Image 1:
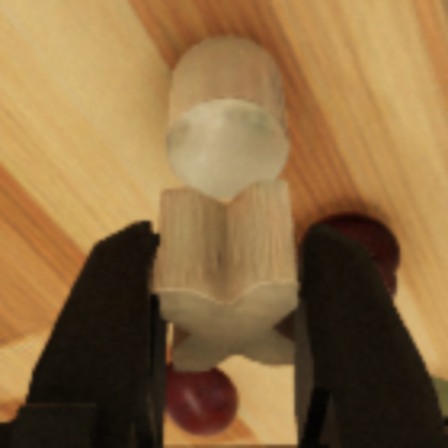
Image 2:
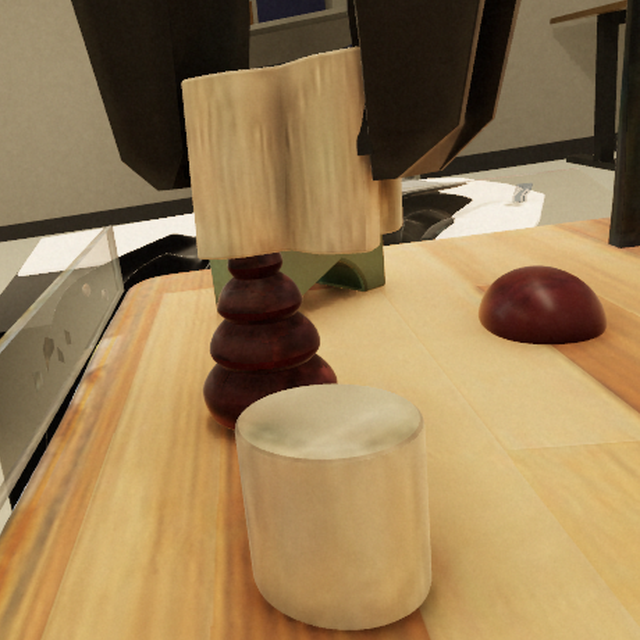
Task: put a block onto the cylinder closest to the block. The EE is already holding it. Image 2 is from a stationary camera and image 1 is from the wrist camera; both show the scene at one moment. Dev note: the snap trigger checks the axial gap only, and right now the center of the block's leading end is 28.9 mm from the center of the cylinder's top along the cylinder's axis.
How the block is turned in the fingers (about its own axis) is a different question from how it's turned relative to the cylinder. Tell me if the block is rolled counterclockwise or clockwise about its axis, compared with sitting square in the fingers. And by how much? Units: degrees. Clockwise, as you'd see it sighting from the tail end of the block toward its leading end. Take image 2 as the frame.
counterclockwise, 6.6°
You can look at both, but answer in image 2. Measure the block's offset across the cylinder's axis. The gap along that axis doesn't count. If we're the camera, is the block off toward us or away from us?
toward us
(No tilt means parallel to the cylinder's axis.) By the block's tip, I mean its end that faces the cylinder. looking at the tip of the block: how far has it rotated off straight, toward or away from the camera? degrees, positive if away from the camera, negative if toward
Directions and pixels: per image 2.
-3.8°
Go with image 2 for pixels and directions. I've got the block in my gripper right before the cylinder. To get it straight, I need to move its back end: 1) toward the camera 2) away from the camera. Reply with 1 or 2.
1
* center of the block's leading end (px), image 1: [230, 230]
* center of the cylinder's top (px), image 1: [227, 152]
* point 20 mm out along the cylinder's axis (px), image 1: [228, 207]
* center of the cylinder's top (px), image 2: [325, 416]
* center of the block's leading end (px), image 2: [303, 242]
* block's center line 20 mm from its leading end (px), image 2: [295, 101]
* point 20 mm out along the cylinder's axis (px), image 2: [314, 297]
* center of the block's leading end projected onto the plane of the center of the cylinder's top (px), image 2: [320, 420]
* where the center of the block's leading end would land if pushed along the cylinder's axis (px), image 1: [228, 146]
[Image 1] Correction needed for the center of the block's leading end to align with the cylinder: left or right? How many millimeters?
left, 0.3 mm
